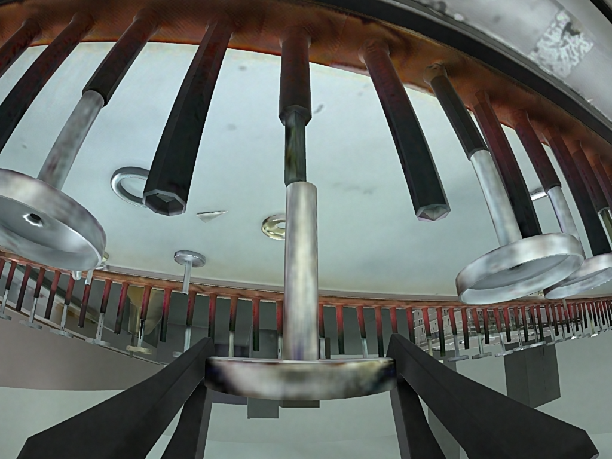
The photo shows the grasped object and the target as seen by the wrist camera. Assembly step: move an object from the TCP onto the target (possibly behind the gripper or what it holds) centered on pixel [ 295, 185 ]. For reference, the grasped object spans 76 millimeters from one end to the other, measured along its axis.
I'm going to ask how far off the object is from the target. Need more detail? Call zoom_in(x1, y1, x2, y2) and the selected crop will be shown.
zoom_in(250, 150, 350, 250)
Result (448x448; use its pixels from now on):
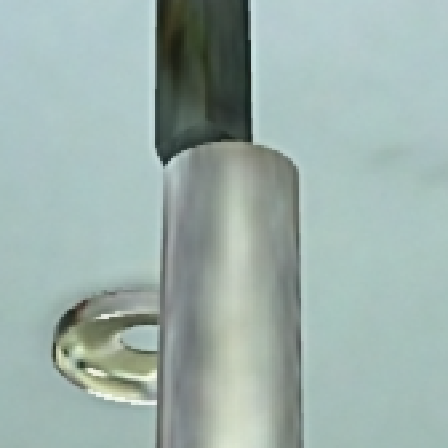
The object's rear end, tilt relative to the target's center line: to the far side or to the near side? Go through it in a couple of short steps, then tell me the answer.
Leading end at [231, 176]
20 mm back along its center line: [229, 381]
If it were straight, that would be at [228, 372]
The difference has a component of 10.6 px to the far side
At about 5.41 px/mm, that's 10.6 / 5.41 = 2.0 mm
Its rear end leans asin(2.0 / 20) = 6° that way, so its leading end points to the near side
Final answer: Far side
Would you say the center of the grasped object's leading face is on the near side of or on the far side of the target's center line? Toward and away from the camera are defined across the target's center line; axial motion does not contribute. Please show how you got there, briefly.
Leading end at [231, 176], target at [202, 157]
Gap along the axis ≈ 0.9 mm
Pushed straight on, it lands at [231, 168]
Its miss has a component of 10.3 px to the far side
Scale that way ≈ 6.43 px/mm
Offset = 10.3 / 6.43 = 1.6 mm
Final answer: Far side
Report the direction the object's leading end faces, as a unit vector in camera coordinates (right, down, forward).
[0.00, -0.92, 0.38]
